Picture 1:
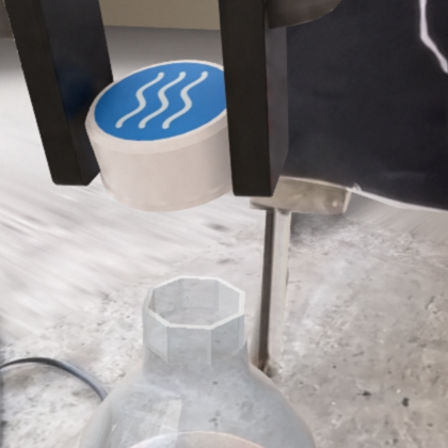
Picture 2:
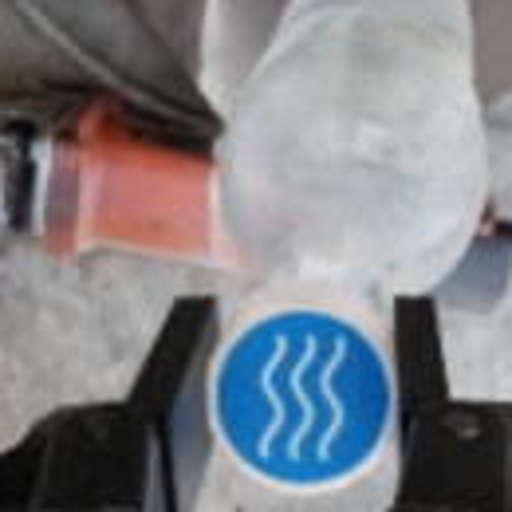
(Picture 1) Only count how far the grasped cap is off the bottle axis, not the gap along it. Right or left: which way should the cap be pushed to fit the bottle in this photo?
It should be pushed to the right.
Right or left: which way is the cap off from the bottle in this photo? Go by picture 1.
It's off to the left.
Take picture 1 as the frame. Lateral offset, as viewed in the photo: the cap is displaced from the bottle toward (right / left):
Left
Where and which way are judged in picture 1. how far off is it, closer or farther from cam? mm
closer, 8.5 mm
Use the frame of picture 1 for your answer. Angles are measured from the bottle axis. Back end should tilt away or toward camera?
away
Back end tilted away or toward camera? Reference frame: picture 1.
toward
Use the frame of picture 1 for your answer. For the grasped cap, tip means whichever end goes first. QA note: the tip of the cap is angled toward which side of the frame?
Right
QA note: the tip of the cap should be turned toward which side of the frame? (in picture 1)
Left
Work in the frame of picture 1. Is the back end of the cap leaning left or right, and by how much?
Left, 10°
